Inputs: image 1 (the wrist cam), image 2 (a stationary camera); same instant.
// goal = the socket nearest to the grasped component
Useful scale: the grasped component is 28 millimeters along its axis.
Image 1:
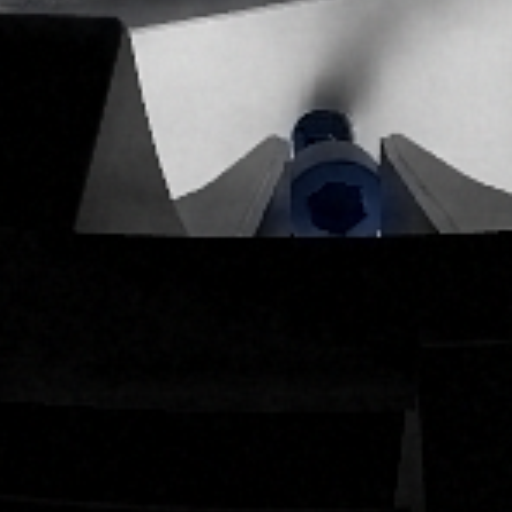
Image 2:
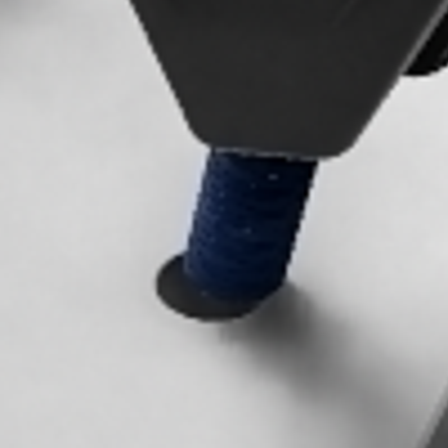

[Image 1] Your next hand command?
Swing the grasped component's rear end 11° farther from the camera, pivoting on its leading end. Move the grasped component 1.6 mm farther from the camera. Then slide it straight in.
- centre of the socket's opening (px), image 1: (324, 137)
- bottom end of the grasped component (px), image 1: (320, 134)
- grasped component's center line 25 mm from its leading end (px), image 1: (334, 198)
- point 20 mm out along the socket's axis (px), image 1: (336, 213)
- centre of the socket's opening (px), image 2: (214, 282)
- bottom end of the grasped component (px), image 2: (234, 268)
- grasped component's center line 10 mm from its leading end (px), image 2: (255, 188)
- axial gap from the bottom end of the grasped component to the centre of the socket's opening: 1.9 mm
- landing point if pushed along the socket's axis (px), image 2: (234, 284)
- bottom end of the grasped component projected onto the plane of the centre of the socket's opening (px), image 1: (319, 128)
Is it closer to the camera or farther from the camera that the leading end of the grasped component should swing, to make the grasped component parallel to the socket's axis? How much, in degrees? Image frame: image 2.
closer, 6°
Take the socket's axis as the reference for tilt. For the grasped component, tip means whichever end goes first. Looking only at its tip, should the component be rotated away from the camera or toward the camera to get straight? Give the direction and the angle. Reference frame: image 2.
Toward the camera, 6°
